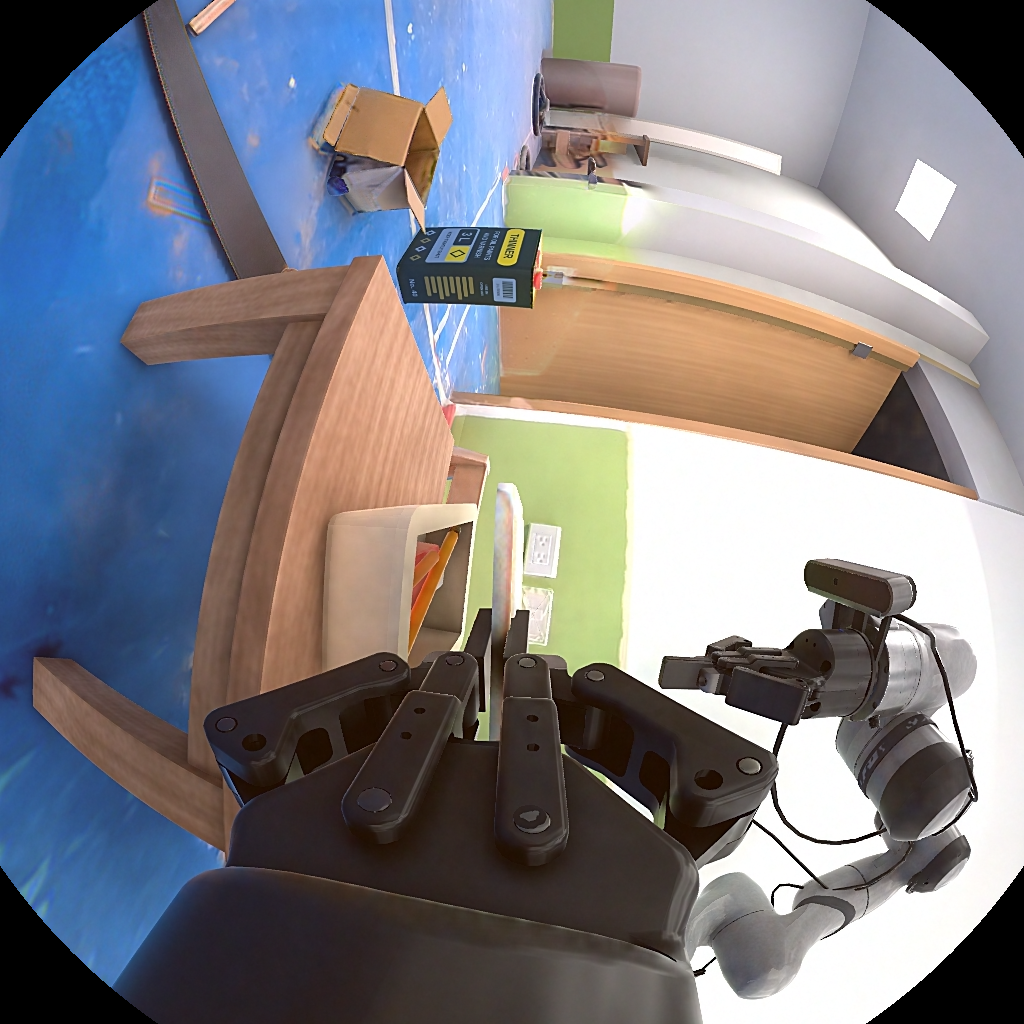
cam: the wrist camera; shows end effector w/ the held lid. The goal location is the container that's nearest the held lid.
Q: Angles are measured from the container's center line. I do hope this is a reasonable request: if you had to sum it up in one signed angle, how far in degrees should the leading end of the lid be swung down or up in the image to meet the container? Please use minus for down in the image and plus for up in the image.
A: +6°
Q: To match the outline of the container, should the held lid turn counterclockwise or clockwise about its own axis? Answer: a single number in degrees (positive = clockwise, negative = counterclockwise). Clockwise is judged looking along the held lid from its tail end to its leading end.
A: -4
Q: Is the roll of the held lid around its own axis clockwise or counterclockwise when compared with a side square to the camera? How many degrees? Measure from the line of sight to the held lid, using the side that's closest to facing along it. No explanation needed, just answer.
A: Counterclockwise, 11°
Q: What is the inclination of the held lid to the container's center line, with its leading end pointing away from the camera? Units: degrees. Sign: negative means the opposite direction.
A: -1
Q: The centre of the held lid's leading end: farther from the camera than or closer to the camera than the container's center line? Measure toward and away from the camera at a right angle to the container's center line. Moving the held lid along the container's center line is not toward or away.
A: Closer
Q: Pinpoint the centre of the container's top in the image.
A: (445, 599)
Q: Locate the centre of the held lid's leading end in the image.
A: (505, 609)
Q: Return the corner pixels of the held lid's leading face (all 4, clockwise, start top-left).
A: (496, 476), (514, 505), (509, 664), (488, 802)
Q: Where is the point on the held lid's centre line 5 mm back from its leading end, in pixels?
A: (514, 609)
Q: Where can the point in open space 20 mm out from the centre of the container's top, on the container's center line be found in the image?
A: (478, 604)
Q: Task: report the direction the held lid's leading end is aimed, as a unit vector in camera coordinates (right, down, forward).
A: [-1.00, -0.03, 0.04]
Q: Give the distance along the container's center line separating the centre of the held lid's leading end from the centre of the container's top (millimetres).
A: 37 mm
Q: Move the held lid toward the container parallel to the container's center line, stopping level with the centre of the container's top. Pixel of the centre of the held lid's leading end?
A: (438, 599)
